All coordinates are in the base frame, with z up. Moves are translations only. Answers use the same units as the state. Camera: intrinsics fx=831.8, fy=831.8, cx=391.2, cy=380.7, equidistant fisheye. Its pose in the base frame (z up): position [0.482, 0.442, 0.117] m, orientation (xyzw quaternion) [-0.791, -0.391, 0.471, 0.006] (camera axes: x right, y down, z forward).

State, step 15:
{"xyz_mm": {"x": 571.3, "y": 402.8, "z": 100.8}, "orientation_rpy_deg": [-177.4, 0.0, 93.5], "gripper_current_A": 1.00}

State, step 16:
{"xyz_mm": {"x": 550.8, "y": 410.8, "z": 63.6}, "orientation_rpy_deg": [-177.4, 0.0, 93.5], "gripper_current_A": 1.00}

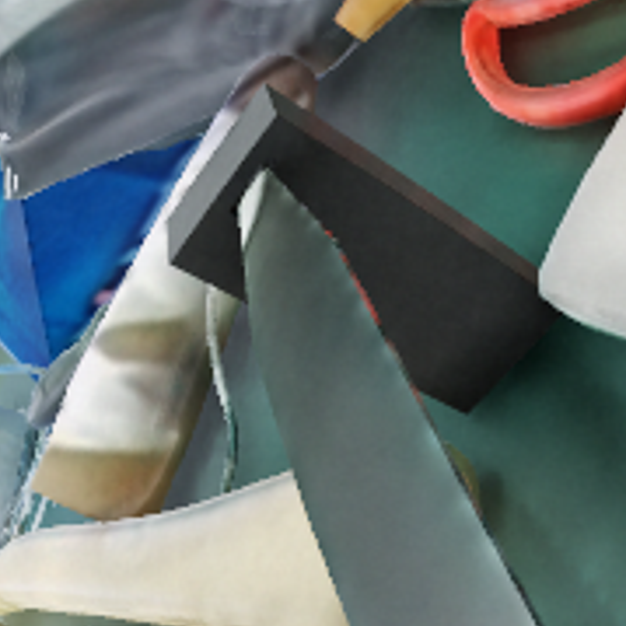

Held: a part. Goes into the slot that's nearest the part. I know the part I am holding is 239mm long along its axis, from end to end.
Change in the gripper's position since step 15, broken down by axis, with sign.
{"x": -20.5, "y": 8.0, "z": -37.2}
